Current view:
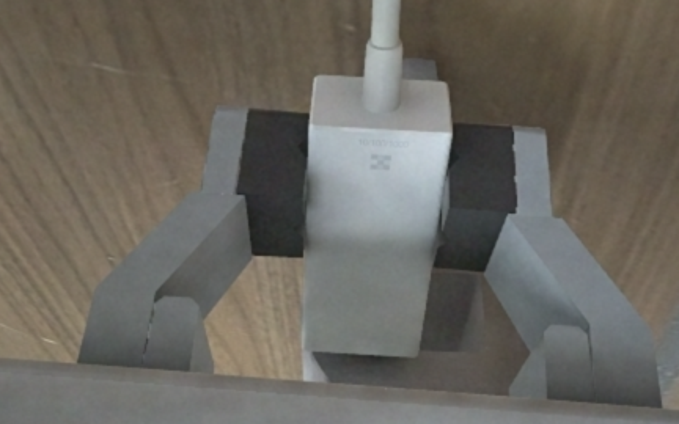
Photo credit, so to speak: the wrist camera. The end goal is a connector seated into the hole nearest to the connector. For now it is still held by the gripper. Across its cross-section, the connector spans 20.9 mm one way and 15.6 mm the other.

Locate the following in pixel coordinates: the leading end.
(360, 323)

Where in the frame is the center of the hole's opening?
(424, 310)

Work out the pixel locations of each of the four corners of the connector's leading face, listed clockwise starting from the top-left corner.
(307, 290), (415, 295), (418, 359), (301, 353)

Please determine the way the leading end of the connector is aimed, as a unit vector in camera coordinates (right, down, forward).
[-0.02, 0.73, 0.69]

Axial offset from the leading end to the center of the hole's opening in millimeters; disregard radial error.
2.8 mm

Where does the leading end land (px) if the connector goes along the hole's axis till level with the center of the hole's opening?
(359, 330)

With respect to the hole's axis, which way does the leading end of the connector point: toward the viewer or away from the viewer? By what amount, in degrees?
Toward, 13 deg

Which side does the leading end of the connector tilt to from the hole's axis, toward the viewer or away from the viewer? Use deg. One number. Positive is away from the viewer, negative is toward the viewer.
-13

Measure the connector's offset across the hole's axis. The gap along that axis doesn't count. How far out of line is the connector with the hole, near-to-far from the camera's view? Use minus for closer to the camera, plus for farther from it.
-6.5 mm

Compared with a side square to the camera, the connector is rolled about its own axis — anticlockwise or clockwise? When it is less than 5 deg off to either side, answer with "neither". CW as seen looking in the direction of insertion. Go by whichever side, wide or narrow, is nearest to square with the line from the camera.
neither

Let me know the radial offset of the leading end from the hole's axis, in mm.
13.3 mm

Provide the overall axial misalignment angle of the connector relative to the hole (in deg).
13 deg
